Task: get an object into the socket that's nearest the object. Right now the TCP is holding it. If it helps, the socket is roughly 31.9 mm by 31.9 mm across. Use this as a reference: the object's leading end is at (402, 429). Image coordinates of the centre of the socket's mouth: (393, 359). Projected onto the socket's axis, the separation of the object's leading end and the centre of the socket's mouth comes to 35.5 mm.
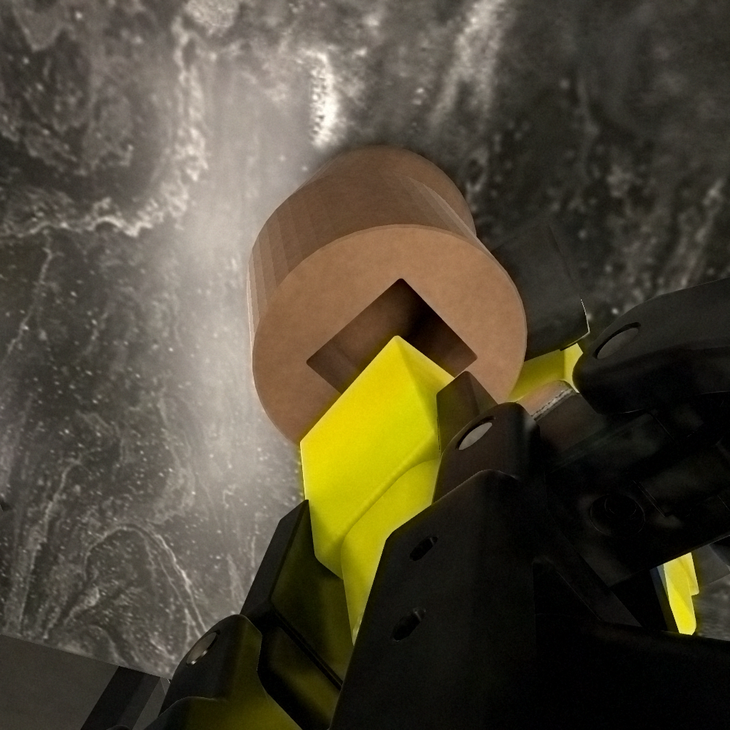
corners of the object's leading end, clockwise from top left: (396, 333), (504, 415), (408, 513), (298, 443)
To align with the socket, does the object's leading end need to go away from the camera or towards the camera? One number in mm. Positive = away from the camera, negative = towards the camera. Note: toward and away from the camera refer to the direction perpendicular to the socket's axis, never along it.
5.1
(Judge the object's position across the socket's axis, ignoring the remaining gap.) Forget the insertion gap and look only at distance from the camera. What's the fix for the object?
Move it away from the camera.
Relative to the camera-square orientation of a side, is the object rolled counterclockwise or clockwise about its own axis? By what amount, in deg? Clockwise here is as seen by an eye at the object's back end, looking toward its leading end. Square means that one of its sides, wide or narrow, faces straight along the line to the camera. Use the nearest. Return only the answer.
counterclockwise, 32.0°
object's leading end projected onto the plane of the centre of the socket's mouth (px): (372, 349)
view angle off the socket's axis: 31.3°
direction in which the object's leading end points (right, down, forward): [-0.13, -0.42, 0.90]
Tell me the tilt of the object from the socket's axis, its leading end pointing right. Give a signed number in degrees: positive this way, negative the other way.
0.7
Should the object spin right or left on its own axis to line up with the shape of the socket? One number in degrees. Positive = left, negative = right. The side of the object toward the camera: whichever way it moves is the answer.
-7.5
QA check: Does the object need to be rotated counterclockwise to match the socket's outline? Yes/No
No
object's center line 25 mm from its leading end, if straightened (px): (431, 507)
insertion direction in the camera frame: [-0.17, -0.49, 0.86]
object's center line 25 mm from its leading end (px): (426, 499)
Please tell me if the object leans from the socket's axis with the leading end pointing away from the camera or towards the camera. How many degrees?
away, 4.9°
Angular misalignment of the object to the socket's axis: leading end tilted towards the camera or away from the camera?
away
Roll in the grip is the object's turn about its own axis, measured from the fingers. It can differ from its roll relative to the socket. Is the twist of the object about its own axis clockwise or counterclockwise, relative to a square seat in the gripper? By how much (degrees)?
counterclockwise, 9.2°
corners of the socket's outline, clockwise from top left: (304, 362), (401, 276), (479, 357), (386, 433)
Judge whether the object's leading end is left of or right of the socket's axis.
left
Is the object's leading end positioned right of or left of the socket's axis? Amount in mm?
left, 3.9 mm
